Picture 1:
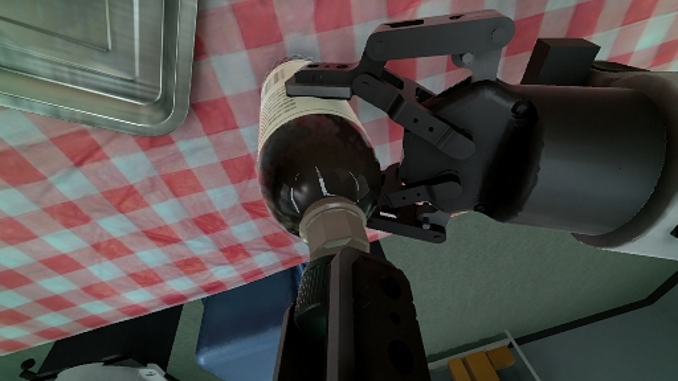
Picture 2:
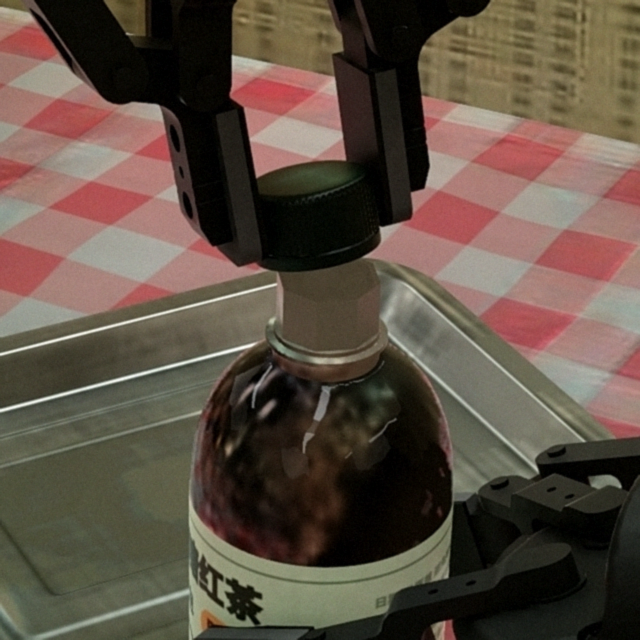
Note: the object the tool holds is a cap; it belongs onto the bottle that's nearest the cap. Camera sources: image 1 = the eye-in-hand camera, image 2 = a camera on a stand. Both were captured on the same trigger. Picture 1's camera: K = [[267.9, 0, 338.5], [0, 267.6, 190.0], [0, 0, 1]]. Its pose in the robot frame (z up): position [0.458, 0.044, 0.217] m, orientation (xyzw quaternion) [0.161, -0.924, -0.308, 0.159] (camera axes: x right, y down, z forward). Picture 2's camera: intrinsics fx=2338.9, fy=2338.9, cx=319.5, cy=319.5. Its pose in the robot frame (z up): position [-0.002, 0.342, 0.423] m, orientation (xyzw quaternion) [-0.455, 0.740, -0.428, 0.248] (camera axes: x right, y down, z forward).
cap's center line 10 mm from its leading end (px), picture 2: x=310, y=208
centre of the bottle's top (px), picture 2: x=328, y=275
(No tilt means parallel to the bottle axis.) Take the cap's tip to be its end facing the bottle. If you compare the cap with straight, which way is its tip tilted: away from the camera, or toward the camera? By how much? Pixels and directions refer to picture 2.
Toward the camera, 10.9 degrees
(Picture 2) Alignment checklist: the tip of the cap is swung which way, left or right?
right
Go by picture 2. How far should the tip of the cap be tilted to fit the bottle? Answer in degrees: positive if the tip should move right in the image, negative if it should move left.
-10.8°
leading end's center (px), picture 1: x=342, y=279
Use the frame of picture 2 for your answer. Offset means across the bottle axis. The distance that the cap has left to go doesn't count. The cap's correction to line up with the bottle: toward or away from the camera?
Away
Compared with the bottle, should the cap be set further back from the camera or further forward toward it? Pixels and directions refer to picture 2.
Further back
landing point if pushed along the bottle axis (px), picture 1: x=338, y=262
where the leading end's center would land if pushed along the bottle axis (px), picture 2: x=317, y=279
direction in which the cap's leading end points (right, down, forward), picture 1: [0.07, -0.61, 0.79]
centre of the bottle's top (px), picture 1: x=340, y=257
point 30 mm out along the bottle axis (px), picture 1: x=360, y=338
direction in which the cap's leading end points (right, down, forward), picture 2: [0.16, 0.93, 0.33]
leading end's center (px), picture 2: x=317, y=250
